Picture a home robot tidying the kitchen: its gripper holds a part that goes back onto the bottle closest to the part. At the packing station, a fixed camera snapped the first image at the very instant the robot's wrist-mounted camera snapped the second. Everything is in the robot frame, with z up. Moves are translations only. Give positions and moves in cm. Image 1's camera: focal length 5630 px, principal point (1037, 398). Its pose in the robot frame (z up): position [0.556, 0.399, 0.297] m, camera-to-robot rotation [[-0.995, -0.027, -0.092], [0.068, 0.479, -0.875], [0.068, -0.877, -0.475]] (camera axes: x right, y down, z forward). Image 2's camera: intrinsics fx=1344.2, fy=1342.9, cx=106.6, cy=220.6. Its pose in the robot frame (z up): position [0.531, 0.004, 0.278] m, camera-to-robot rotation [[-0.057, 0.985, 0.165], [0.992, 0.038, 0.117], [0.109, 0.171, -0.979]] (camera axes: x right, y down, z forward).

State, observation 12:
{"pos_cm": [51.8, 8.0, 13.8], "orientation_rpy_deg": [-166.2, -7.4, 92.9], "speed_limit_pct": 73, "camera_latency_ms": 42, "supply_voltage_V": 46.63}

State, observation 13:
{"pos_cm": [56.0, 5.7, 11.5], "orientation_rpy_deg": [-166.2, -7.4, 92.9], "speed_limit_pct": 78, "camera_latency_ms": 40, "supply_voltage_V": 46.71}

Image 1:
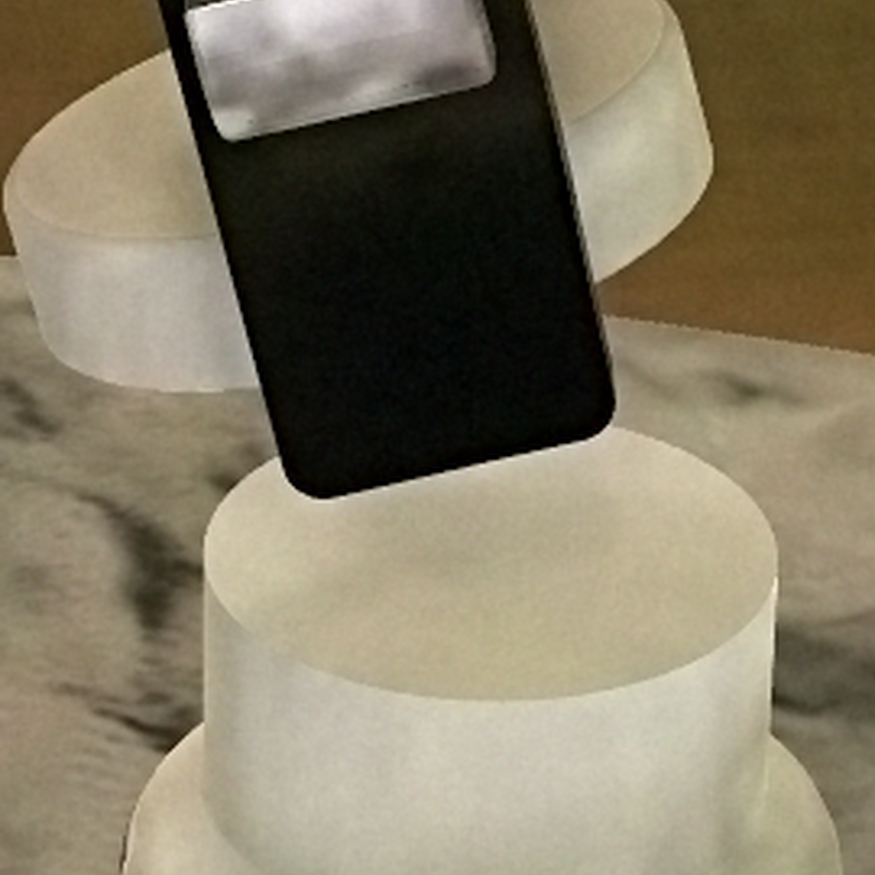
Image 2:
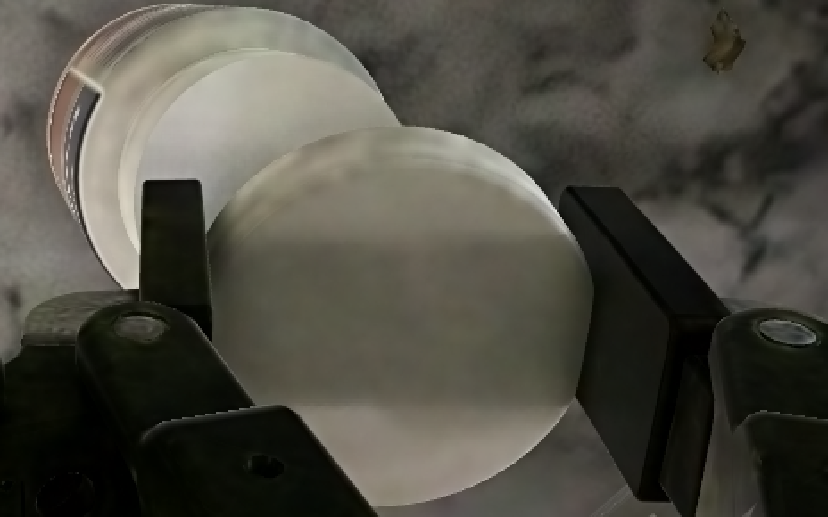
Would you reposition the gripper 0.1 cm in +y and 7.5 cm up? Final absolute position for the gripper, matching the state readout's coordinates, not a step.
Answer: [56.0, 5.8, 19.0]
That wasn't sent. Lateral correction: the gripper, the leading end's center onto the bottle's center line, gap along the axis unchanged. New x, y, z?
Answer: [55.2, 5.0, 11.5]
